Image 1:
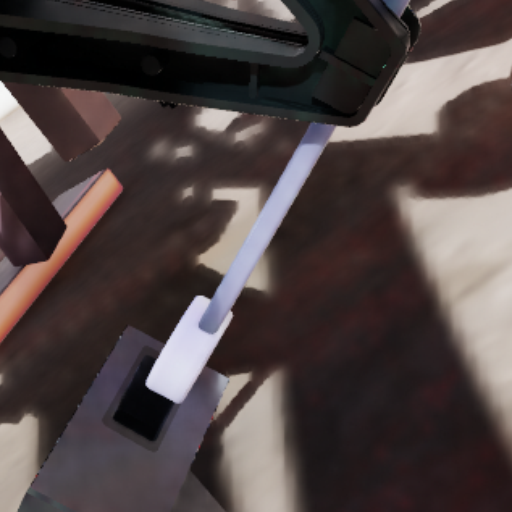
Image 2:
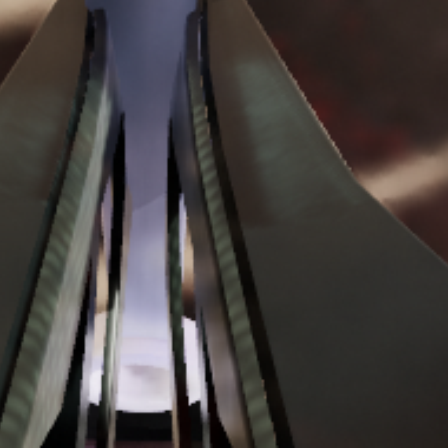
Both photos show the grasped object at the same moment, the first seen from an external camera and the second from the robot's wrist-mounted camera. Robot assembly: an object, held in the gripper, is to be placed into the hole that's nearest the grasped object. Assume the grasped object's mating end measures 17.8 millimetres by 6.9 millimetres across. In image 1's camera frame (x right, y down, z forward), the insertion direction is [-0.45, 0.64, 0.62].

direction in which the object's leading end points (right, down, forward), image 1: [-0.48, 0.70, 0.53]
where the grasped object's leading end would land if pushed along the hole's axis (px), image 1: (160, 401)
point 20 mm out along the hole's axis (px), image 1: (193, 315)
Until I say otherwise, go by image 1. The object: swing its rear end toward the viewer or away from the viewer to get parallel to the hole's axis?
toward
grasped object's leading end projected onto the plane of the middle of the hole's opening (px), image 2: (139, 401)
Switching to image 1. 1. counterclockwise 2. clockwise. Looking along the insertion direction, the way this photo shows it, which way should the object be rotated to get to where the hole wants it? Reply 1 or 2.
1
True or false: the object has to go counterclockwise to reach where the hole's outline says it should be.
True.
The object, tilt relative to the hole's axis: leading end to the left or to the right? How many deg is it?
1 degree left
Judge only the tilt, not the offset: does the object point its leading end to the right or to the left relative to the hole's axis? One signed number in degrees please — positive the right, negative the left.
-1
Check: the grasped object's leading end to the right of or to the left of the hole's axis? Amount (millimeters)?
1.9 mm right
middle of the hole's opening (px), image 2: (140, 413)
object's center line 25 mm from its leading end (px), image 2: (139, 302)
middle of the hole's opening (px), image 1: (150, 396)
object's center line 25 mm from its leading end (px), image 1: (231, 275)
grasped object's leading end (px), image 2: (142, 391)
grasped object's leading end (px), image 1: (167, 388)
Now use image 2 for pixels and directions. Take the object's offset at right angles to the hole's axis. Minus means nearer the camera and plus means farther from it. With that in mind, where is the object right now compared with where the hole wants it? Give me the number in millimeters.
+1.8 mm
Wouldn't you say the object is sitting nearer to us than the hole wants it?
No
